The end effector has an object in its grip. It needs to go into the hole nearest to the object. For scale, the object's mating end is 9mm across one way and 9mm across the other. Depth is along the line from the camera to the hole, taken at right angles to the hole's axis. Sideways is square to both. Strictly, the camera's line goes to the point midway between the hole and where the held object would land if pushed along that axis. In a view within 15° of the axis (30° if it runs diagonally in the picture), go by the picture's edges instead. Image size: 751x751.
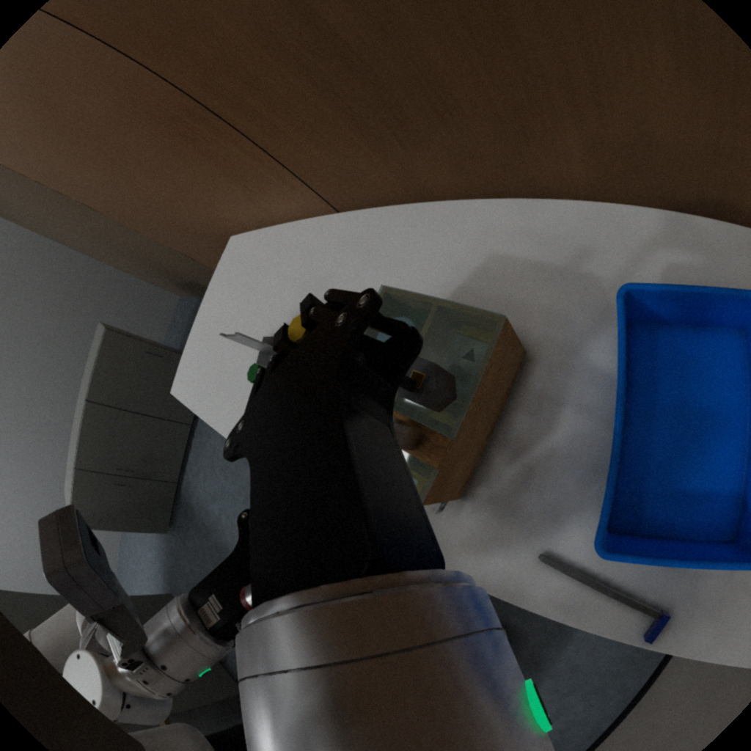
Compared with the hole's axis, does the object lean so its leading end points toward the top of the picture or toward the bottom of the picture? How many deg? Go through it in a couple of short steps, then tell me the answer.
Leading end at (412, 385)
50 mm back along its center line: (376, 367)
If it were straight, that would be at (375, 368)
The difference has a component of 0.7 px toward the top of the picture
At about 1.54 px/mm, that's 0.7 / 1.54 = 0.5 mm
Its tail end leans asin(0.5 / 50) = 1° that way, so its leading end points toward the bottom of the picture
Answer: Down, 1°
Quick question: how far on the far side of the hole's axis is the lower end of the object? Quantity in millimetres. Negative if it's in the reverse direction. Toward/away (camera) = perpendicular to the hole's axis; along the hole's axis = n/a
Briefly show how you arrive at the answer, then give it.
Leading end at (412, 385), hole at (416, 379)
Gap along the axis ≈ 0.8 mm
Pushed straight in, it lands at (412, 386)
Its miss has a component of 0.2 px further from the camera
Scale that way ≈ 1.11 px/mm
Offset = 0.2 / 1.11 = 0.2 mm
Answer: 0.2
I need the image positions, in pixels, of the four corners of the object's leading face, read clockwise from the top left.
(410, 379), (418, 383), (413, 392), (405, 388)
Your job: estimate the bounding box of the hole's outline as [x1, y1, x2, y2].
[407, 370, 424, 388]
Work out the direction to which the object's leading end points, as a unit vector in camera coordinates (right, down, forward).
[0.55, 0.26, 0.79]
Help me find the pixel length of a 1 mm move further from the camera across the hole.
1.1
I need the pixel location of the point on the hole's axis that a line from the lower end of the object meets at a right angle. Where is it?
(415, 379)
